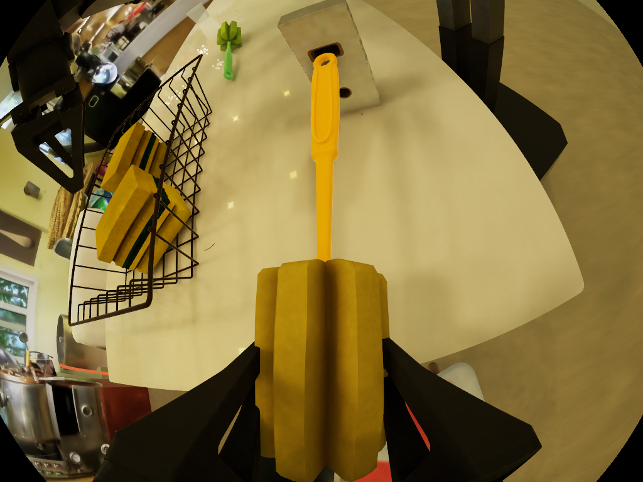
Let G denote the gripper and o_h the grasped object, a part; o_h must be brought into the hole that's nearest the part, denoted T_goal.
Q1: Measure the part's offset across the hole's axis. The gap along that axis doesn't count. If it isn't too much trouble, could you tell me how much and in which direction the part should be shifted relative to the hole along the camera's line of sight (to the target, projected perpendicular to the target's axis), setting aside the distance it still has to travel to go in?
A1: 2.0 mm away from the camera

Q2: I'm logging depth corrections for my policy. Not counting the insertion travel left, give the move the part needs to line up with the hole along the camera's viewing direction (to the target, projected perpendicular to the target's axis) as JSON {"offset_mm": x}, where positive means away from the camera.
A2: {"offset_mm": 2.0}

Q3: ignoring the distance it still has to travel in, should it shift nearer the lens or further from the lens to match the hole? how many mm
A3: further from the lens, 2.0 mm
